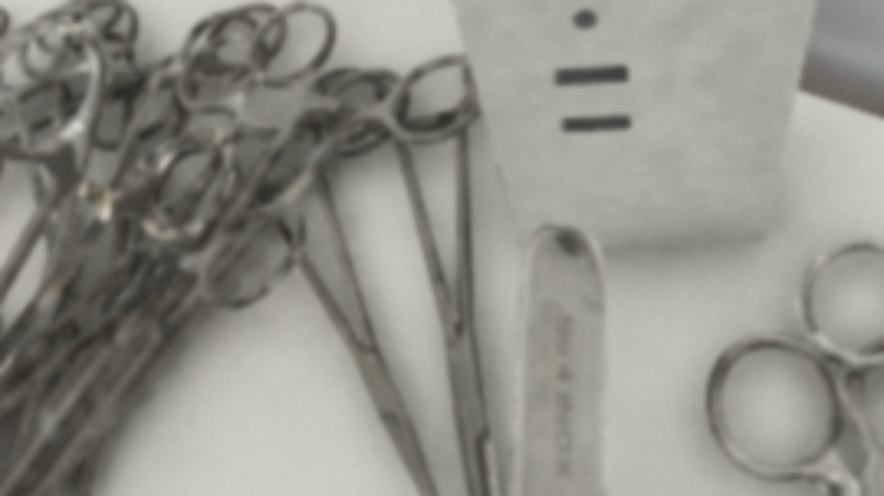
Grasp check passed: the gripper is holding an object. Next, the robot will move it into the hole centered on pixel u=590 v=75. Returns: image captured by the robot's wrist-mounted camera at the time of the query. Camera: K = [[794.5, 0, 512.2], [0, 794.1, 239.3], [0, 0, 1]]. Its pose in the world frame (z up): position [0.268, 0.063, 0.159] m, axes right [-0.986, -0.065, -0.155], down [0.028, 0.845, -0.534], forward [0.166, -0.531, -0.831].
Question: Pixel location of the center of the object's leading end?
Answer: (563, 231)
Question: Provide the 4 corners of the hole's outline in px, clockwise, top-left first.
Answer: (552, 69), (628, 65), (629, 81), (554, 85)
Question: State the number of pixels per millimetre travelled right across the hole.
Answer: 5.8
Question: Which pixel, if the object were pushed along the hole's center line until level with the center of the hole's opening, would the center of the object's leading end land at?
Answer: (569, 65)
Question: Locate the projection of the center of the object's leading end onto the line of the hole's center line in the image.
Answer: (587, 240)
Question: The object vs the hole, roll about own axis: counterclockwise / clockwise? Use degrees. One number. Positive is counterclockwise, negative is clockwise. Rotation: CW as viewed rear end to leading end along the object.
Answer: -18
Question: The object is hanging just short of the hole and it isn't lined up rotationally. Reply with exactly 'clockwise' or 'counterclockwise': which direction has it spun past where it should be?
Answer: clockwise
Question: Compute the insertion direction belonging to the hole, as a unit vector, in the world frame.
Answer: [0.00, -1.00, 0.00]
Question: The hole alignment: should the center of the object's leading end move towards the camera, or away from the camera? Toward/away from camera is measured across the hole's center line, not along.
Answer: Away
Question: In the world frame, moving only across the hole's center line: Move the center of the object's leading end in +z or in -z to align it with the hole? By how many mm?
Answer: -z, 2.9 mm
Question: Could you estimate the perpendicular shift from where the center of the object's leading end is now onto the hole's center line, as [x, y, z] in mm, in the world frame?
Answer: [-3.5, 0.0, -2.9]
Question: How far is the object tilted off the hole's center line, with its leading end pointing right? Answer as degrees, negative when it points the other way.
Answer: -1
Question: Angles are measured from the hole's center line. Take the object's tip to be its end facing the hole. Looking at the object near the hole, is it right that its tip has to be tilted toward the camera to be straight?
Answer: Yes
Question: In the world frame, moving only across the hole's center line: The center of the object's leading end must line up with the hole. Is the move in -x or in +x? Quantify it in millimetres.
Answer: -x, 3.5 mm
